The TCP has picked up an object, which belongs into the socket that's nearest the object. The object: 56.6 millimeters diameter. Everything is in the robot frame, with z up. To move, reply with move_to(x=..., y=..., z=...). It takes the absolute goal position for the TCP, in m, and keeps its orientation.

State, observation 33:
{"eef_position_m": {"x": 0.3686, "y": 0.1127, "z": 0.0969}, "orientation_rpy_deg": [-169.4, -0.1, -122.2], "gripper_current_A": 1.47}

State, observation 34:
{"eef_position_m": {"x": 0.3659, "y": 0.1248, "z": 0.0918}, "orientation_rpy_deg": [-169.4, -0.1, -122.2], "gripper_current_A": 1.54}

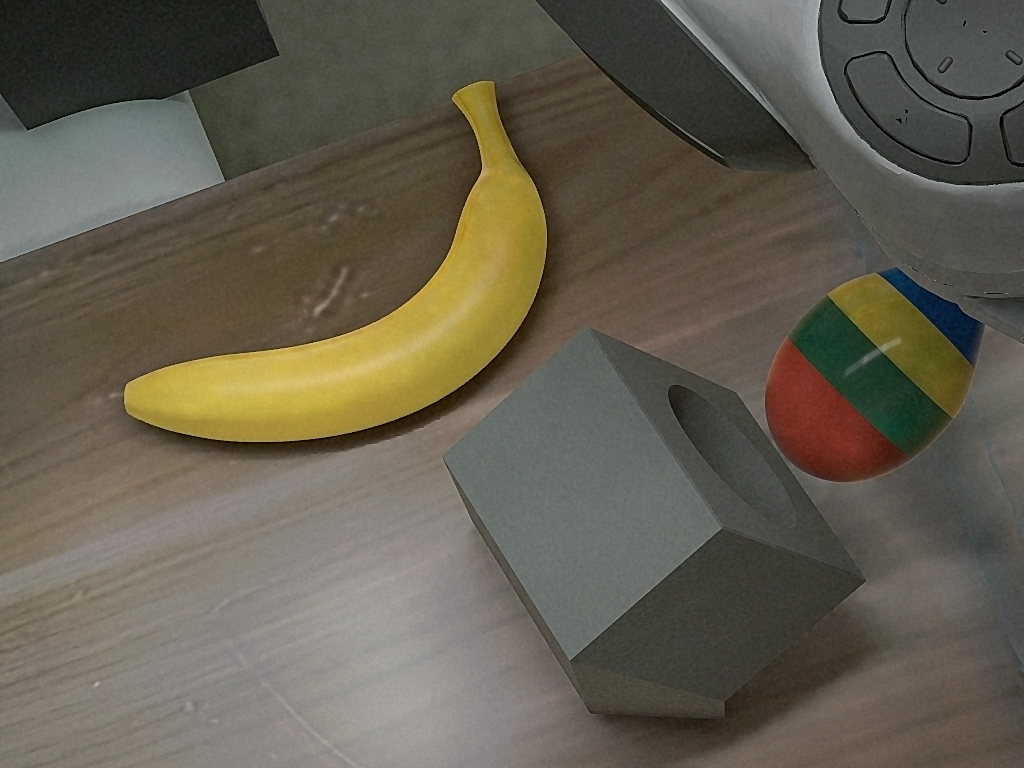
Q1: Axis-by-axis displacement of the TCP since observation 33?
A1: {"x": -0.0027, "y": 0.0121, "z": -0.0051}

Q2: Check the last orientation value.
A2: [-169.4, -0.1, -122.2]

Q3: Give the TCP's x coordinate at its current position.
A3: 0.3659 m
